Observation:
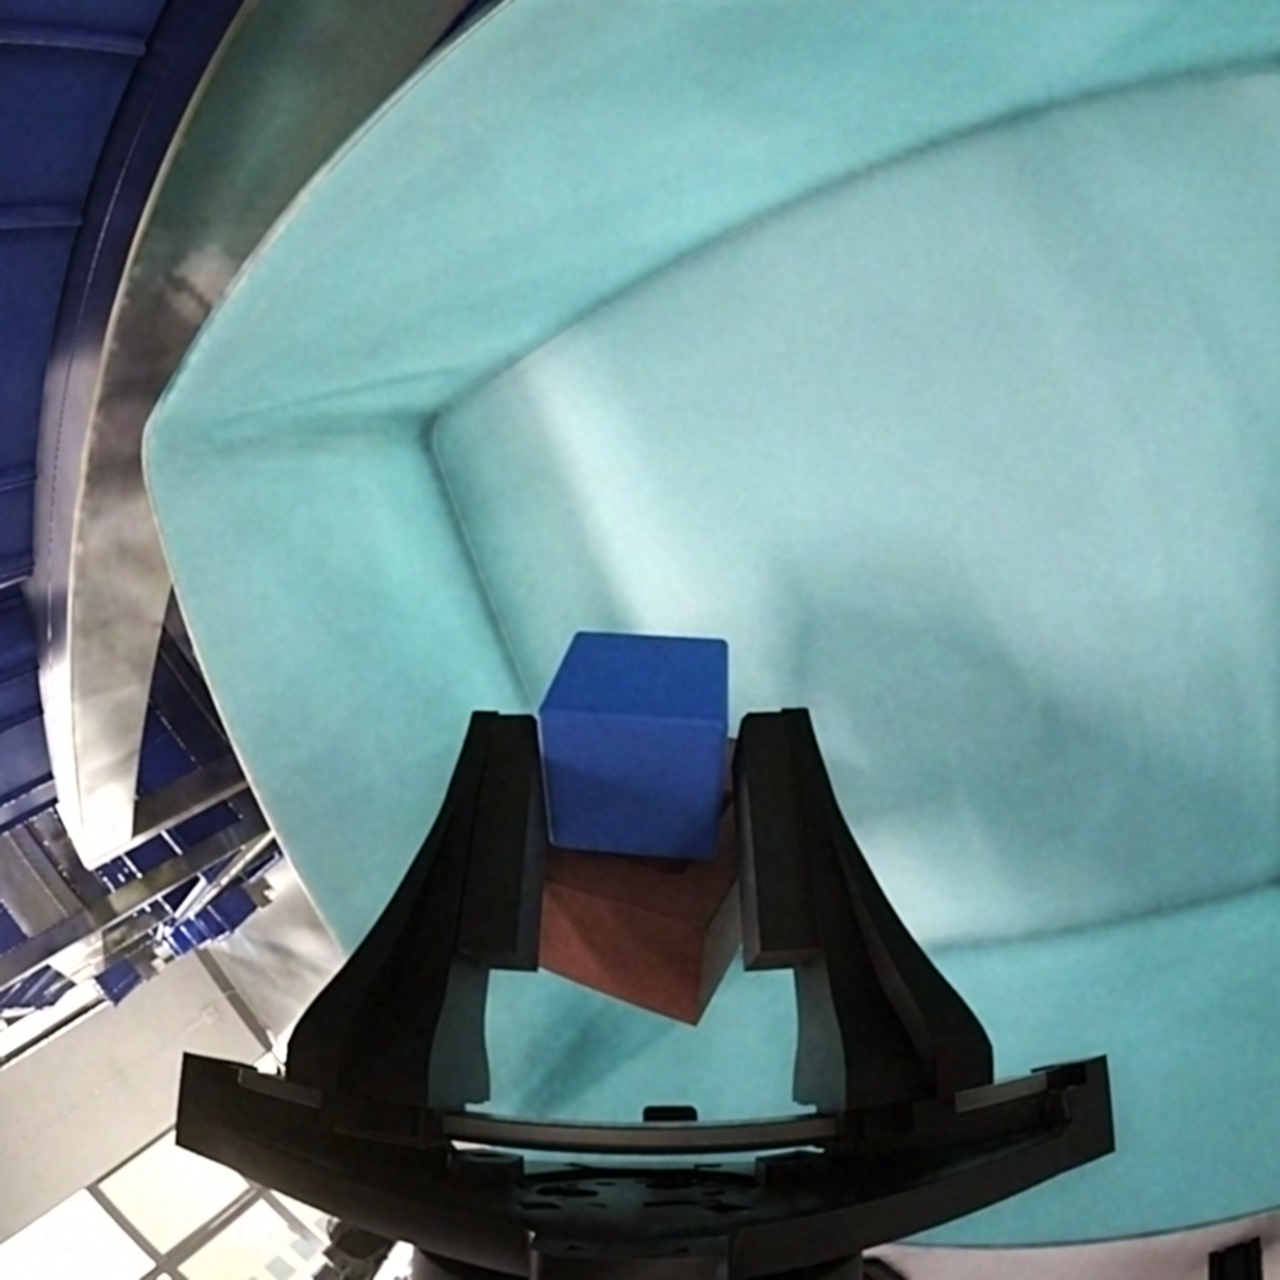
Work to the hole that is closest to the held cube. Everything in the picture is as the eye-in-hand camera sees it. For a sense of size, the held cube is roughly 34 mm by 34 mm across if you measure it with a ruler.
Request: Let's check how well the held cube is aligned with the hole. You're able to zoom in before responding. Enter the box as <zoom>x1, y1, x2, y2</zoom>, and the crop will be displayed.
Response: <zoom>400, 520, 820, 940</zoom>
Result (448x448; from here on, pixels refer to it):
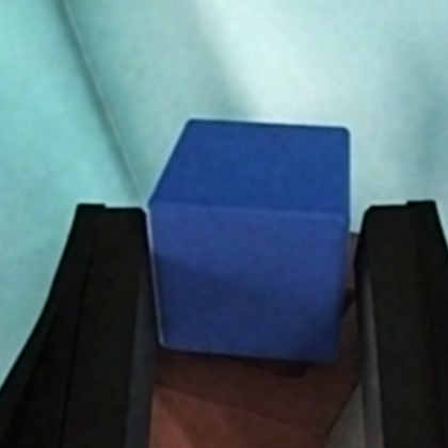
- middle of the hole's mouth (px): (256, 311)
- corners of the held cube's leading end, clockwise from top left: (193, 248), (340, 258), (336, 366), (159, 350)
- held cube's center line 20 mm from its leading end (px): (257, 223)
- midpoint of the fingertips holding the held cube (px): (256, 199)
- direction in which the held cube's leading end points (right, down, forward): [0.00, 0.90, 0.44]
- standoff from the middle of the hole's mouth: 9.4 mm
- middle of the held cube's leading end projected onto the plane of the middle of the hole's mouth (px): (257, 338)
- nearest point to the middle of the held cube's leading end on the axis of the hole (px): (256, 276)
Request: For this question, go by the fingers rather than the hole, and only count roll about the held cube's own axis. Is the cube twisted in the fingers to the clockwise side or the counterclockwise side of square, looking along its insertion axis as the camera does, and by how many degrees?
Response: the clockwise side, 6 degrees
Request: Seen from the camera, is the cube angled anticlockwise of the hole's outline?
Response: Yes
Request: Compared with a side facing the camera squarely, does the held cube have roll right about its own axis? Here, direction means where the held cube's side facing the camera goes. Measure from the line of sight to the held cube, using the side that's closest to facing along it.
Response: no
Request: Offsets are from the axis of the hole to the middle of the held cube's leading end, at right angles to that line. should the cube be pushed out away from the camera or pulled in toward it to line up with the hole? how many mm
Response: pushed out away from the camera, 10.4 mm
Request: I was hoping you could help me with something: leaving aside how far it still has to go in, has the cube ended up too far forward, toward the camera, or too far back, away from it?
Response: forward
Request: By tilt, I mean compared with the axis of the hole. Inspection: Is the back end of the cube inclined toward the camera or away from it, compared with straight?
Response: The back end is inclined 8° toward the camera.
